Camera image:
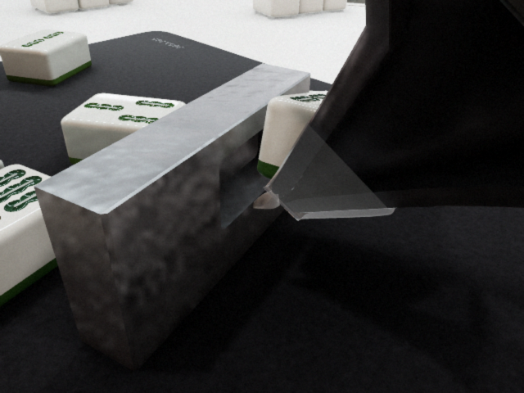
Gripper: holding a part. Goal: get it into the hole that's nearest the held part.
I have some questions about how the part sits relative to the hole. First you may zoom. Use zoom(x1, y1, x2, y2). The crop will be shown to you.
zoom(120, 40, 420, 340)
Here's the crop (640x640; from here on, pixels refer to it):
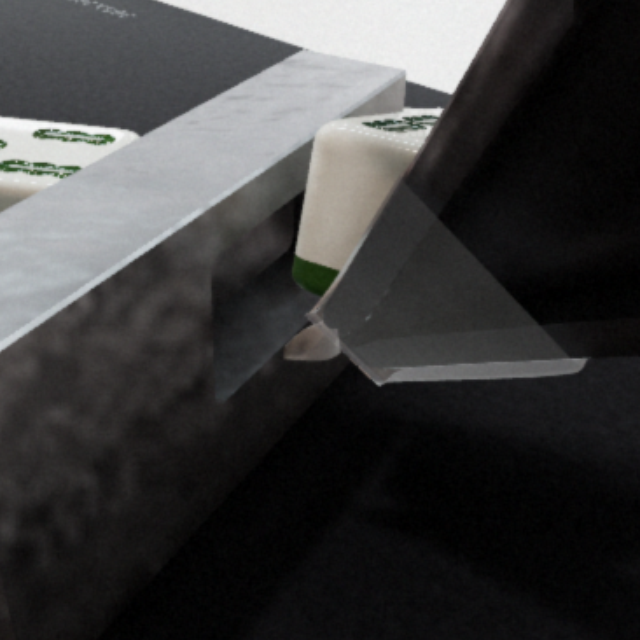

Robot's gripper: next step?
Turn the part 15.7 degrees anticlockwise, as seen from its tail end. Shift the part 13.3 mm toward the bottom of the picture and 2.4 mm toward the viewer. Then slide it straight in.

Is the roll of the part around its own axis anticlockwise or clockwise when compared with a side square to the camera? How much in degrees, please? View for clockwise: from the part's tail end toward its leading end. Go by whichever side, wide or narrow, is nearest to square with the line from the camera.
Anticlockwise, 11.9 degrees

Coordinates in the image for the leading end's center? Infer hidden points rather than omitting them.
x=367, y=186

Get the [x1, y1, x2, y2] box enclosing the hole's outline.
[210, 137, 374, 410]

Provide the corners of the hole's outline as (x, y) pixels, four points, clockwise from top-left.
x=210, y=260, x=374, y=137, x=365, y=266, x=215, y=410

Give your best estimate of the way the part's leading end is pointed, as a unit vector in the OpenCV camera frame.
[-0.87, -0.30, 0.39]

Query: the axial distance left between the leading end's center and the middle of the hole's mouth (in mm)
5.9 mm

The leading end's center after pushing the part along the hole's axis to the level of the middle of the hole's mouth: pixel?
x=331, y=177
